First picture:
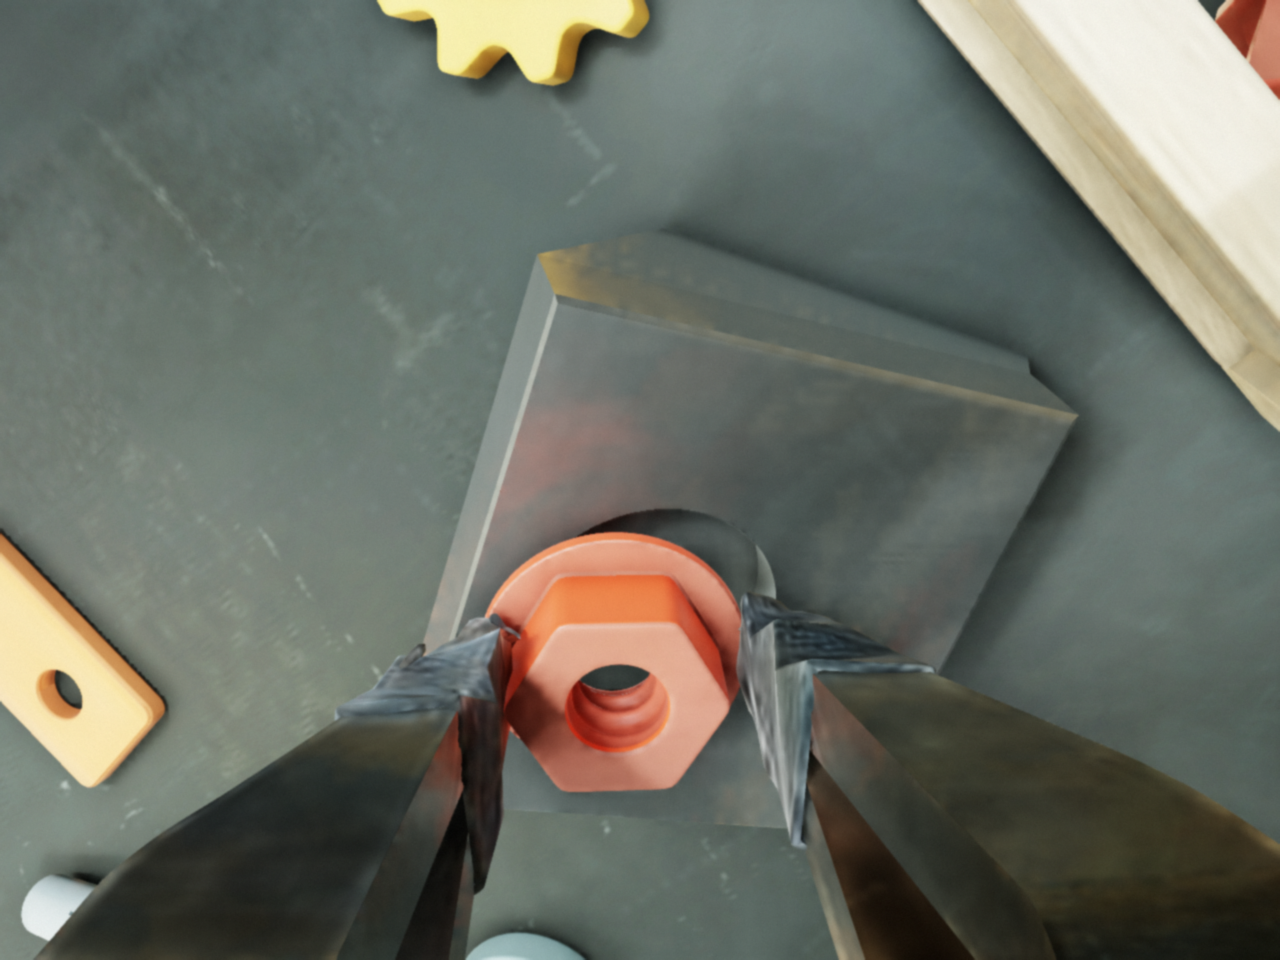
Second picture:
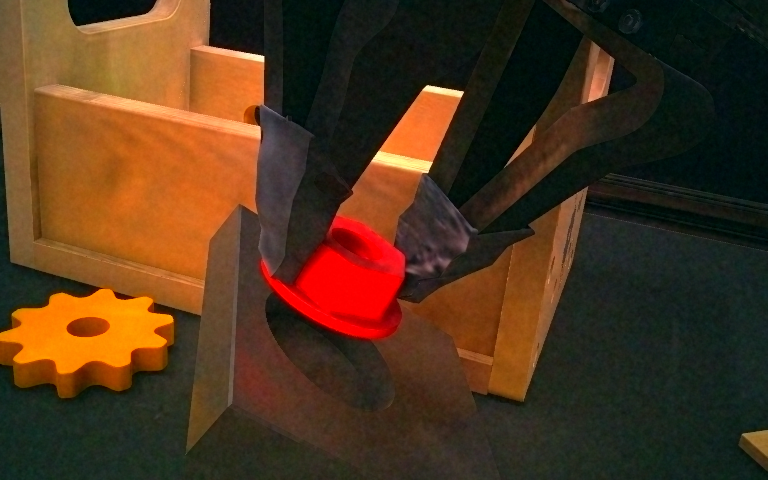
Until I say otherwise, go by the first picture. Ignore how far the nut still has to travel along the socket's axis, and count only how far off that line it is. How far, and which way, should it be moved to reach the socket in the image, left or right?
6 mm right
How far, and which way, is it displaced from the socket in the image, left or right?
6 mm left
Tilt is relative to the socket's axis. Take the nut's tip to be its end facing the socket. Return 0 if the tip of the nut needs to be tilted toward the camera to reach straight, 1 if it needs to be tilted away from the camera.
0
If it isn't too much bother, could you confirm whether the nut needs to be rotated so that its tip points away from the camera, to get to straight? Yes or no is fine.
No
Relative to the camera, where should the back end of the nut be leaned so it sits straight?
Away from the camera
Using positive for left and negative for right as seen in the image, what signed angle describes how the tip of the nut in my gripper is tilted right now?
-7°
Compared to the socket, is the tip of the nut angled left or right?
Right.
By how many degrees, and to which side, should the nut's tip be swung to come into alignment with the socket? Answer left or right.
7 degrees, left
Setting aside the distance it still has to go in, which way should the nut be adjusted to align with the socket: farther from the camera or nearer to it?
Farther
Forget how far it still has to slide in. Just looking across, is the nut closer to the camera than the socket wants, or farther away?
closer
